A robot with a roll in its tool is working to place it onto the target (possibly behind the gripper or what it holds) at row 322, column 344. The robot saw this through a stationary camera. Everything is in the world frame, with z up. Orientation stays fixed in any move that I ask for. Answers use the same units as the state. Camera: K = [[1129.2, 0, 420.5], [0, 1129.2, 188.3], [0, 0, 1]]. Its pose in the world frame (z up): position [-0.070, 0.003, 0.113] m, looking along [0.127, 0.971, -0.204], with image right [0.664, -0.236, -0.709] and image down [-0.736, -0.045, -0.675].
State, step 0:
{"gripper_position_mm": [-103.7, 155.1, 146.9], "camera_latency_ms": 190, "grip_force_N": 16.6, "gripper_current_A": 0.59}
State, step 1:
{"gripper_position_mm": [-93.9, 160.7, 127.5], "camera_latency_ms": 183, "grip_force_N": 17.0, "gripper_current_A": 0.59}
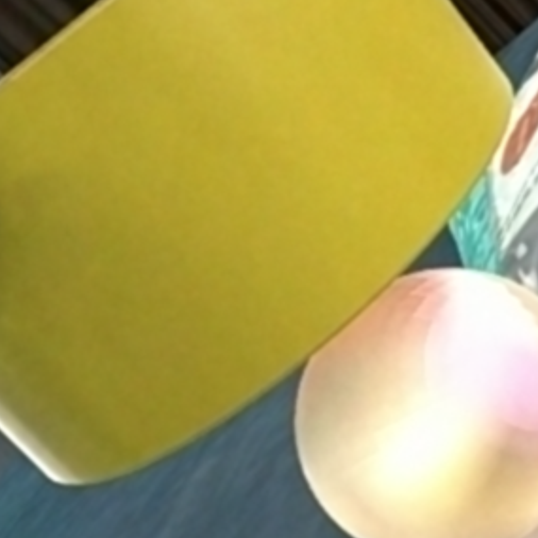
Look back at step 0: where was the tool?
[-103.7, 155.1, 146.9]
